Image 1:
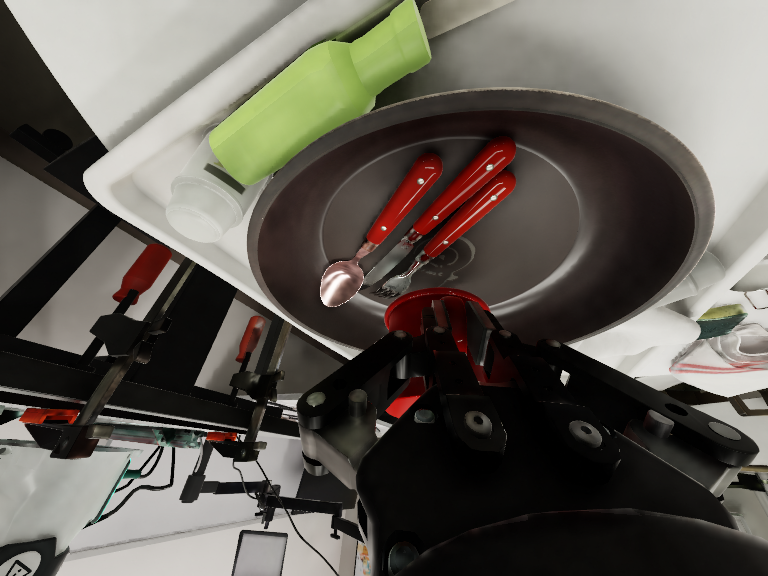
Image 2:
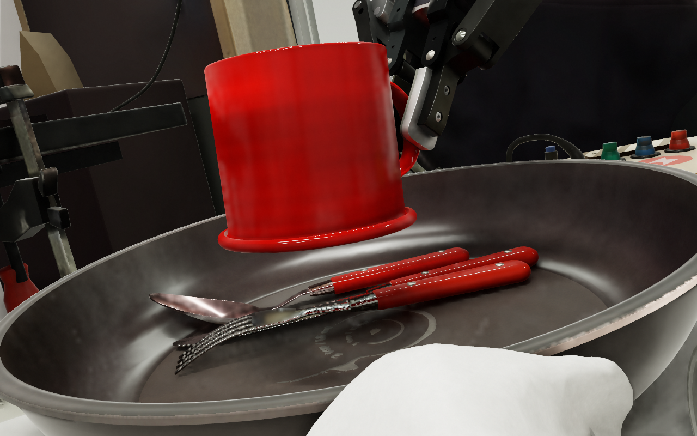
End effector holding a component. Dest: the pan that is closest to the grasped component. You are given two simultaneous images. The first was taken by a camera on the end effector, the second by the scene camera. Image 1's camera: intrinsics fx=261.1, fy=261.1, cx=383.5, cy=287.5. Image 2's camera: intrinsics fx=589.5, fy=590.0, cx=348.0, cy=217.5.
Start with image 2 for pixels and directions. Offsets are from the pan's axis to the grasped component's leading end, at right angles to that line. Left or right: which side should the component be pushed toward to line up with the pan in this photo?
right
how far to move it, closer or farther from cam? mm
farther, 6.2 mm
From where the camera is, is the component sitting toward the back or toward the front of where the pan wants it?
front
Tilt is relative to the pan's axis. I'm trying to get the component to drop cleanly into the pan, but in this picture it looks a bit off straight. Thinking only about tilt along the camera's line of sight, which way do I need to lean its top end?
Toward the camera
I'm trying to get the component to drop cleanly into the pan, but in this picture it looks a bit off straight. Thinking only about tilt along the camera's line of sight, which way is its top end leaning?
Away from the camera
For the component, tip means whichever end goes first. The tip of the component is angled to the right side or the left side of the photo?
It is angled to the left side.
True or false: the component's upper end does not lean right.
false
